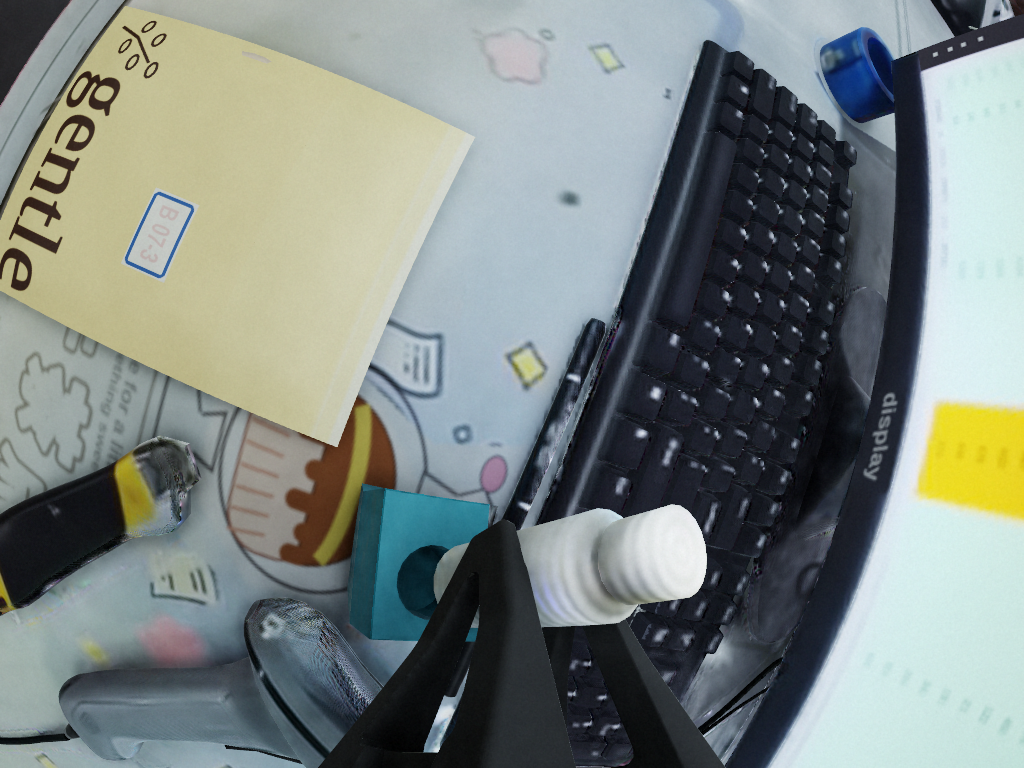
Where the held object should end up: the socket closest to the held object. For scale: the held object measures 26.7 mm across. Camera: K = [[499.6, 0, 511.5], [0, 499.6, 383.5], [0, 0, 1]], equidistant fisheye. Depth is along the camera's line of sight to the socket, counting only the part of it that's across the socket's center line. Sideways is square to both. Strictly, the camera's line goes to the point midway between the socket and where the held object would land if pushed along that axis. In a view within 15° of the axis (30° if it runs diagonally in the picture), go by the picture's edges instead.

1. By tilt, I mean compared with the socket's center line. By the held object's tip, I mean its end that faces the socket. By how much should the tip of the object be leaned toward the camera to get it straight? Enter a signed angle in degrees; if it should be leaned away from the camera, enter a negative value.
-2°

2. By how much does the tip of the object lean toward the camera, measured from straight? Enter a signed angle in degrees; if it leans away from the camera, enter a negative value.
2°

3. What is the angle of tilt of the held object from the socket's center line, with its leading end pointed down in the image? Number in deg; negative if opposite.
11

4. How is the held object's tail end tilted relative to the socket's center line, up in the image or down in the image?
up

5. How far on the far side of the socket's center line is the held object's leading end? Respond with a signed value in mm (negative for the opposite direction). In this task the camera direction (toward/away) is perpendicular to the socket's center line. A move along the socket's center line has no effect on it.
0.2

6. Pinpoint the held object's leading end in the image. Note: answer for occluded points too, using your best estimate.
[468, 585]

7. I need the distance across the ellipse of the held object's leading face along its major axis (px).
80

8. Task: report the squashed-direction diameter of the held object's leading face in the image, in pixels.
69

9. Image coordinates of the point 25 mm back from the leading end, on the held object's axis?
[516, 580]

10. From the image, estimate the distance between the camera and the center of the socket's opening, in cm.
18.4 cm

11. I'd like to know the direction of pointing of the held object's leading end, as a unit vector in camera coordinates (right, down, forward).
[-0.60, 0.38, 0.70]

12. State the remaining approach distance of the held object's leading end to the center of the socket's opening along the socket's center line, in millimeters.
25.7 mm

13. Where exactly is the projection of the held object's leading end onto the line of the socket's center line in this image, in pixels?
[466, 591]

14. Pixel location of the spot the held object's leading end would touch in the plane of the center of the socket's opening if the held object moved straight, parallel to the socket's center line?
[435, 577]

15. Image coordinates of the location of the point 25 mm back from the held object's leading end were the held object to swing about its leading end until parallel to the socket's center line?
[510, 595]
